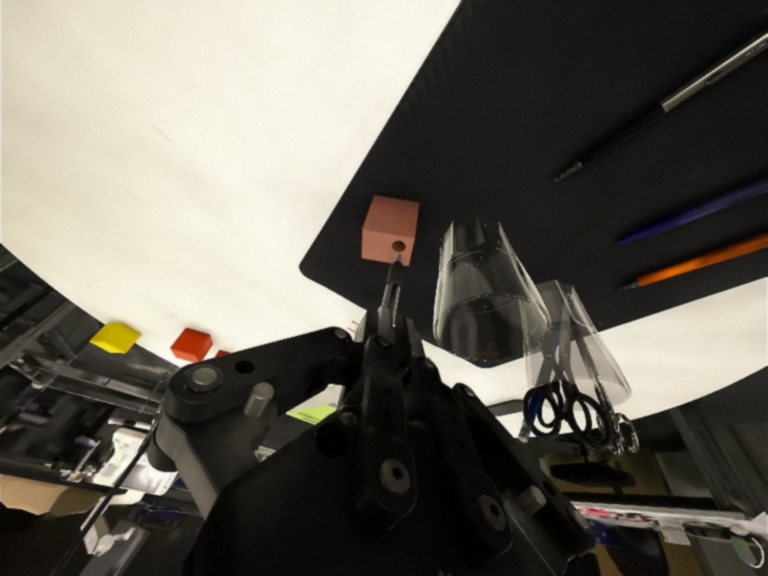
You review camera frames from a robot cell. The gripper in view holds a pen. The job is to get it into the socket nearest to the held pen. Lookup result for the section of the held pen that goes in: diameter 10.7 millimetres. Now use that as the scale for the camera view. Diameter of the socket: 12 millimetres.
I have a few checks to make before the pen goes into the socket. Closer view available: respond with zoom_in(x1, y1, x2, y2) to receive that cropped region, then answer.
zoom_in(350, 220, 450, 320)
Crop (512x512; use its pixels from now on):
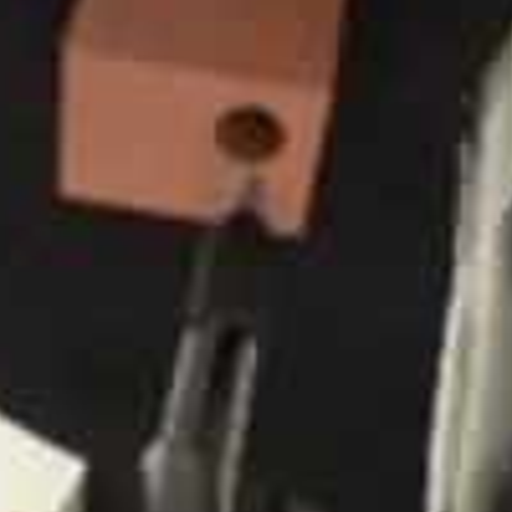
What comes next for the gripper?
Swing the pen's rear end 5 degrees away from the camera, pivoting on its leading end. Shift the pen 0.2 cm left and 0.4 cm away from the camera. Then guide it straight in.
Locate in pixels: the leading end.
(254,177)
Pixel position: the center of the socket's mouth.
(249,135)
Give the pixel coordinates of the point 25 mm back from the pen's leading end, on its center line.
(233,278)
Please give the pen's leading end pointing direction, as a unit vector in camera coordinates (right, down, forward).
[0.16, -0.68, 0.72]
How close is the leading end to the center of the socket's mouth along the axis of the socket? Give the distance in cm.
1.4 cm
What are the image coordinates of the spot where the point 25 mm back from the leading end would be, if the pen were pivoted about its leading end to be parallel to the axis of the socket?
(234,290)
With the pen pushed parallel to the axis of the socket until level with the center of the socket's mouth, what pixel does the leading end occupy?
(264,120)
